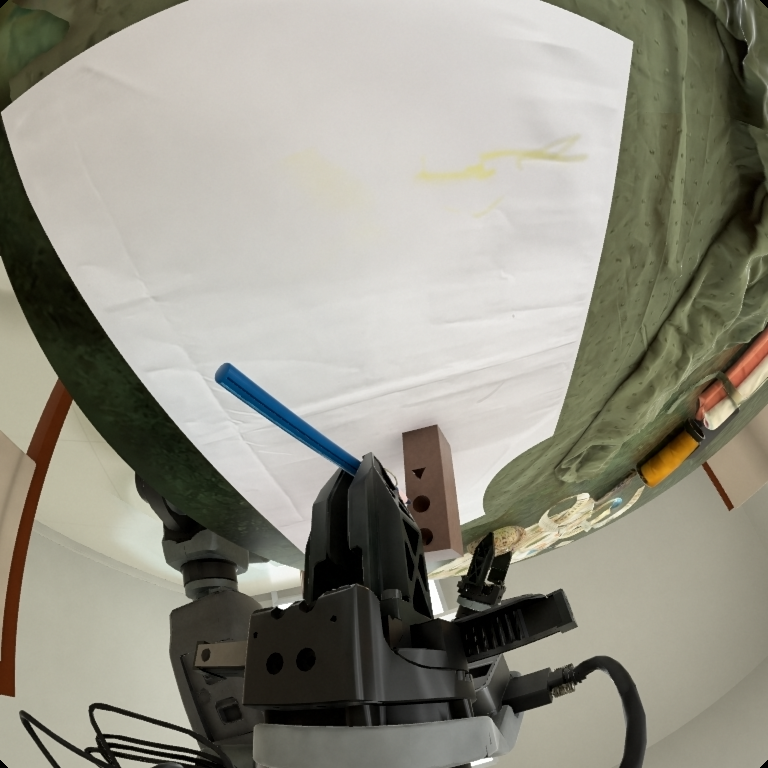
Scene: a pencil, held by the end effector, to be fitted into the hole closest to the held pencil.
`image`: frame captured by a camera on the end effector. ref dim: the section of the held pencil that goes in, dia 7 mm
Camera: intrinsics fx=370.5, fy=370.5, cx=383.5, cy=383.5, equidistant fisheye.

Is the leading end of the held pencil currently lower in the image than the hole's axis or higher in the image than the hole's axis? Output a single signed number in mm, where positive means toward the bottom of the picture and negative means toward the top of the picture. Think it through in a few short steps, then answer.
Leading end at [410, 503], hole at [421, 503]
Gap along the axis ≈ 14.3 mm
Pushed straight in, it lands at [418, 510]
Its miss has a component of 5.9 px toward the bottom of the picture
Scale that way ≈ 1.62 px/mm
Offset = 5.9 / 1.62 = 3.6 mm
So: +3.6
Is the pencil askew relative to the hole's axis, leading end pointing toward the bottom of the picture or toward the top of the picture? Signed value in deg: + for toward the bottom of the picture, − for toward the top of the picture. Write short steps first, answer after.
Leading end at [410, 503]
50 mm back along its center line: [363, 473]
If it were straight, that would be at [371, 470]
The difference has a component of 1.4 px toward the bottom of the picture
At about 2.09 px/mm, that's 1.4 / 2.09 = 0.7 mm
Its back end leans asin(0.7 / 50) = 1° that way, so its leading end points toward the top of the picture
So: -1
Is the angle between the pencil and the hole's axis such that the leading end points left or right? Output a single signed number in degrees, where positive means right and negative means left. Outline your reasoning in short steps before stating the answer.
Leading end at [410, 503]
50 mm back along its center line: [363, 473]
If it were straight, that would be at [371, 470]
The difference has a component of 7.7 px left
At about 2.1 px/mm, that's 7.7 / 2.1 = 3.7 mm
Its back end leans asin(3.7 / 50) = 4° that way, so its leading end points right
So: +4
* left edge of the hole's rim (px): [412, 505]
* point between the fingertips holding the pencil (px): [355, 461]
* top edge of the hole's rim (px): [420, 495]
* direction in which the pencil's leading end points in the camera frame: [0.46, 0.52, 0.72]
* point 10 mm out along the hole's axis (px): [415, 498]
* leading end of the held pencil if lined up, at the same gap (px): [413, 496]
